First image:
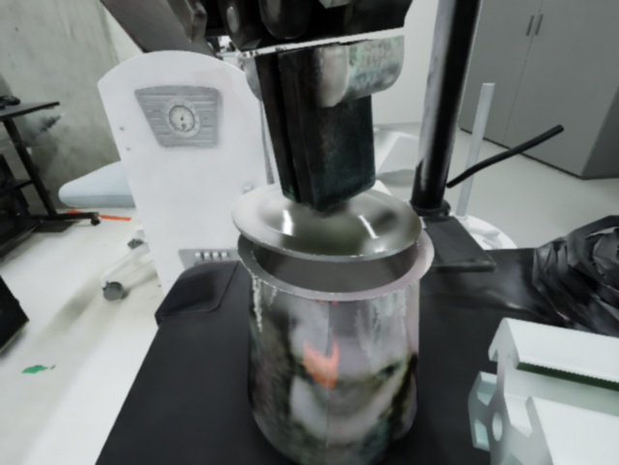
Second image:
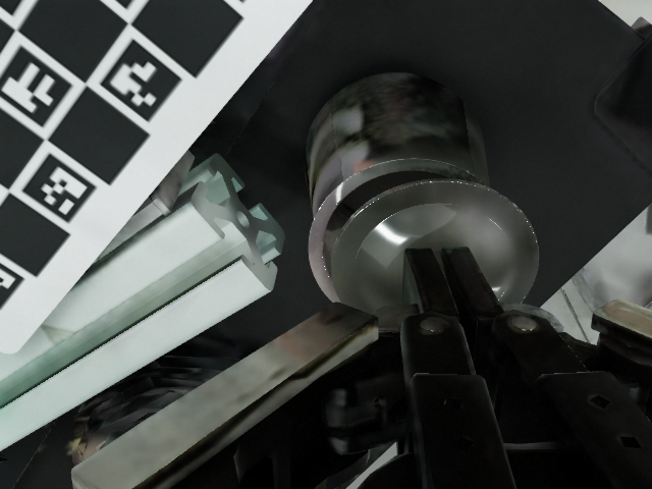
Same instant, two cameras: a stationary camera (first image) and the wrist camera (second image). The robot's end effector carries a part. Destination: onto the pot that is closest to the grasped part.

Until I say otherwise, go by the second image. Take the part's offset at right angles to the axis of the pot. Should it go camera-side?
Yes.

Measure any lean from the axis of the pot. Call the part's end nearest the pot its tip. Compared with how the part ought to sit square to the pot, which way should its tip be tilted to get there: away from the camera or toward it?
Away from the camera

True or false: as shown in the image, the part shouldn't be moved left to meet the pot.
False

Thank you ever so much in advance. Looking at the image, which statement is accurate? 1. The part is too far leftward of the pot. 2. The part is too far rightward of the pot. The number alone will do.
2
